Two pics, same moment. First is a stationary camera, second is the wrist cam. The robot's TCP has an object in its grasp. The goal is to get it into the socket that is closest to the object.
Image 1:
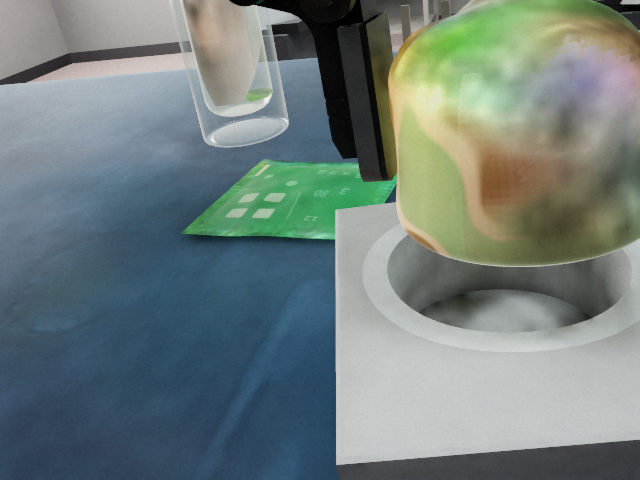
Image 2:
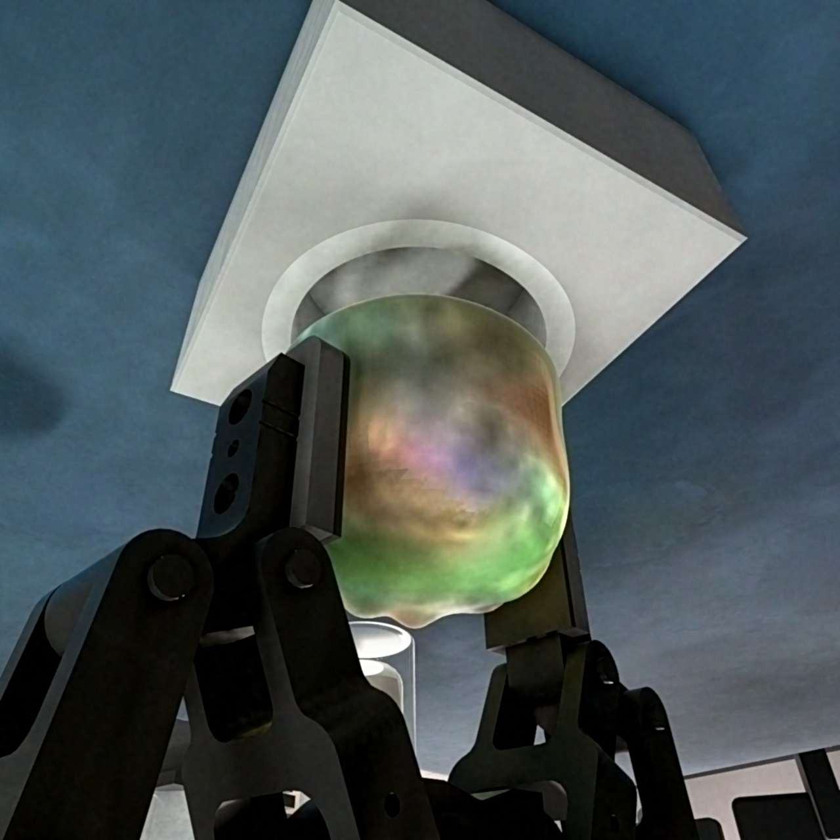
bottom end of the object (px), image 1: x=523, y=210
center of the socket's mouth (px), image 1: x=502, y=261
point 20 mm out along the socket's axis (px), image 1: x=502, y=195
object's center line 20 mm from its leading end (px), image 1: x=520, y=133
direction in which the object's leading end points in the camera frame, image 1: [0.18, 0.89, 0.43]
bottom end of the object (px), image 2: x=416, y=385
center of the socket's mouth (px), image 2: x=418, y=349
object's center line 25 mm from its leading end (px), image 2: x=418, y=482
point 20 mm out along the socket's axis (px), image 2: x=420, y=411
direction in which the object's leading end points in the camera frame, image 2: [-0.02, -0.82, 0.57]
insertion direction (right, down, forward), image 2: [-0.02, -0.78, 0.63]
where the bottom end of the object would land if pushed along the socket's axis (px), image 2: x=414, y=330
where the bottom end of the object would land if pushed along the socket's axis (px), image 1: x=522, y=269
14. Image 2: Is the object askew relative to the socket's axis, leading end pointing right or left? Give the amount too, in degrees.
0°
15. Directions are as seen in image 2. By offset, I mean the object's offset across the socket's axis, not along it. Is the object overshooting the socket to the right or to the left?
left
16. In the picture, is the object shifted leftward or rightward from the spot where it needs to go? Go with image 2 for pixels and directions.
It's shifted leftward.
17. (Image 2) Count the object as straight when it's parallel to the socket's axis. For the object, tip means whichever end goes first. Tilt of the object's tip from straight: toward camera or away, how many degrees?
Toward, 4°
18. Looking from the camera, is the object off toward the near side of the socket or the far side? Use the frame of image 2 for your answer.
Near side
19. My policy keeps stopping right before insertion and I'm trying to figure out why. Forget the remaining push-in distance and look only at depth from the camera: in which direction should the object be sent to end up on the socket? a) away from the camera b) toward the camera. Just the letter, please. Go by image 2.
a
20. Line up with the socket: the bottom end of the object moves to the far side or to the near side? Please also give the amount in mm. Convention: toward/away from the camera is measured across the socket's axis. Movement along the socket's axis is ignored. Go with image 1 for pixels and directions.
3.9 mm to the far side
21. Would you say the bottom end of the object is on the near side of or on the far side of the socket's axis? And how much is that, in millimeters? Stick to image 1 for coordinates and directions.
3.9 mm to the near side
